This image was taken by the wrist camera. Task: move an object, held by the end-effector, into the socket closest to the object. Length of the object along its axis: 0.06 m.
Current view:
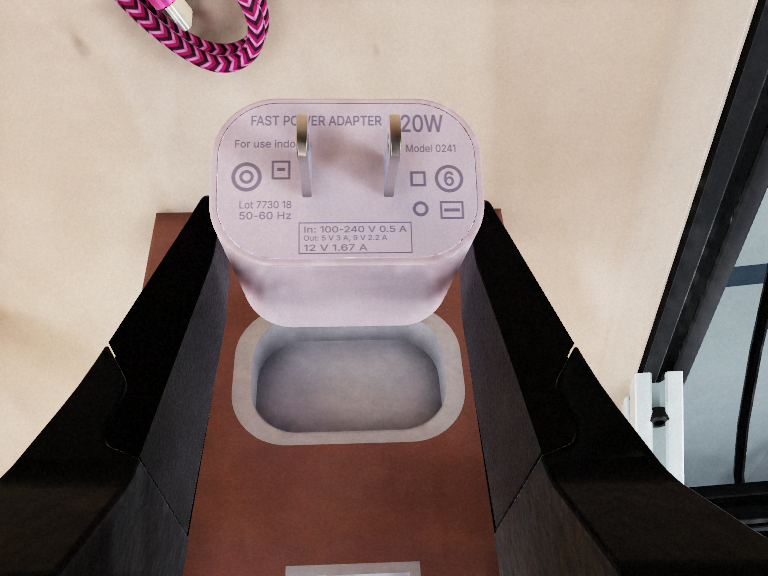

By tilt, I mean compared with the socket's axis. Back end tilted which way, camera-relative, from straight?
Toward the camera.
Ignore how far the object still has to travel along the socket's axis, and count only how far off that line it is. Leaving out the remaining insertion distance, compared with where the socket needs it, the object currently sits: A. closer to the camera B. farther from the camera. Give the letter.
B
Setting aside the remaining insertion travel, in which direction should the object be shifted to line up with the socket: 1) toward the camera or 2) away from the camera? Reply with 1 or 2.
1
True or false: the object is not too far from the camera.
False
